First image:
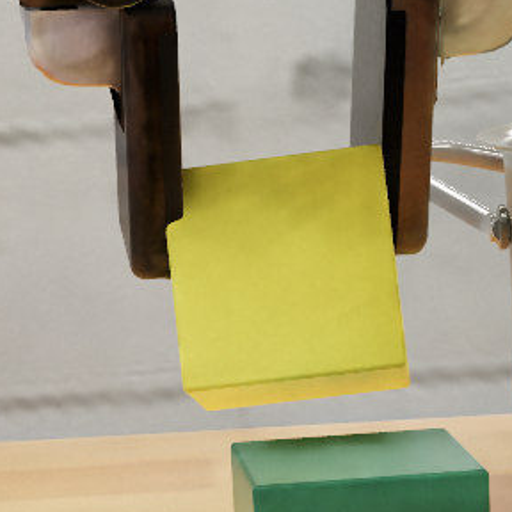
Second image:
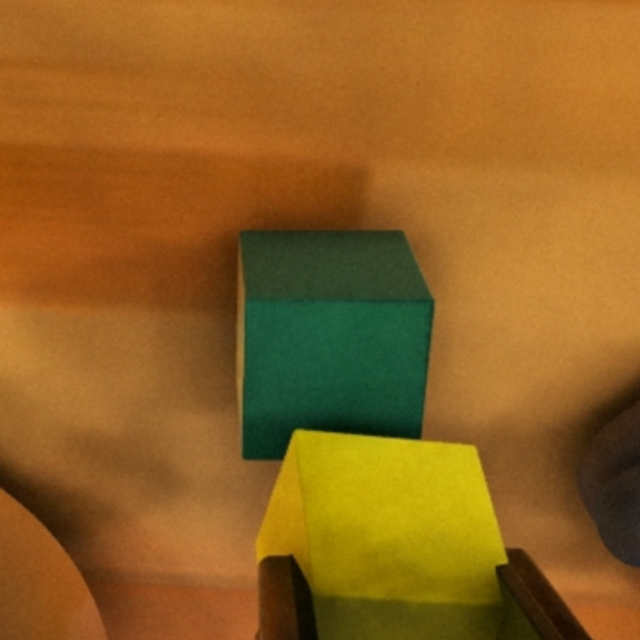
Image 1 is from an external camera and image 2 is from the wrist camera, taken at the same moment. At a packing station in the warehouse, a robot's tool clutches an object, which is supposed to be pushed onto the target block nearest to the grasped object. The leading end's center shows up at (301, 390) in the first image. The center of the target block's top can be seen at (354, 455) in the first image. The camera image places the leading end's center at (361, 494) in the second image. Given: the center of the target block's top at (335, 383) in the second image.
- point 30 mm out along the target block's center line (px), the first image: (344, 221)
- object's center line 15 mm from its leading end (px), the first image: (289, 280)
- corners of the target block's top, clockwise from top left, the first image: (228, 441), (447, 426), (491, 469), (251, 486)
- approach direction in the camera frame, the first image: [0.06, 0.98, 0.18]
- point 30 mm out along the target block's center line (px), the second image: (360, 495)
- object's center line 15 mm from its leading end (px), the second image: (375, 573)
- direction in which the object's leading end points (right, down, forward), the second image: [-0.05, -0.67, 0.74]
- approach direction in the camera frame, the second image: [-0.03, -0.44, 0.90]
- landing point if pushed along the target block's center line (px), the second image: (356, 474)
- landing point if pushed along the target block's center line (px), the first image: (303, 432)
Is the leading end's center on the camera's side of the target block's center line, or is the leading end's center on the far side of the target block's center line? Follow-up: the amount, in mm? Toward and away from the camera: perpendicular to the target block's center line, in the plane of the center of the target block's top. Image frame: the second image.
17.6 mm to the far side
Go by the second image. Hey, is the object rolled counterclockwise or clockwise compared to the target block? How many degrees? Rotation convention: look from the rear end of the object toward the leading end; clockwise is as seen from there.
9.5 deg clockwise
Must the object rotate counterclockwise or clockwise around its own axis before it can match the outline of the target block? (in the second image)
counterclockwise
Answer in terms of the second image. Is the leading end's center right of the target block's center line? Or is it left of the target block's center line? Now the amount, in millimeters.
0.1 mm right
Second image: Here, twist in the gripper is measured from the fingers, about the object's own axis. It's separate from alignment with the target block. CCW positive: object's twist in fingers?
-10.4°
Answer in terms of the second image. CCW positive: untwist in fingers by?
+10.4°
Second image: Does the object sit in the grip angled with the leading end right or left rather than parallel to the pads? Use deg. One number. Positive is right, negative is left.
0.2
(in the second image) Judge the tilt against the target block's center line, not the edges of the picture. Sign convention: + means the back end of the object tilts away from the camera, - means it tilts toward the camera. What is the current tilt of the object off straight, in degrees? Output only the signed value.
+16.1
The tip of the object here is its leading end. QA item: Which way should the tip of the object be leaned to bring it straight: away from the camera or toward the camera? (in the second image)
The tip should be leaned 16.1° away from the camera.
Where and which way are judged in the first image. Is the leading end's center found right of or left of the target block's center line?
left
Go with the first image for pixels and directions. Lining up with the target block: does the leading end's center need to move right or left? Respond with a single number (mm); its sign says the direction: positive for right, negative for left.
6.5
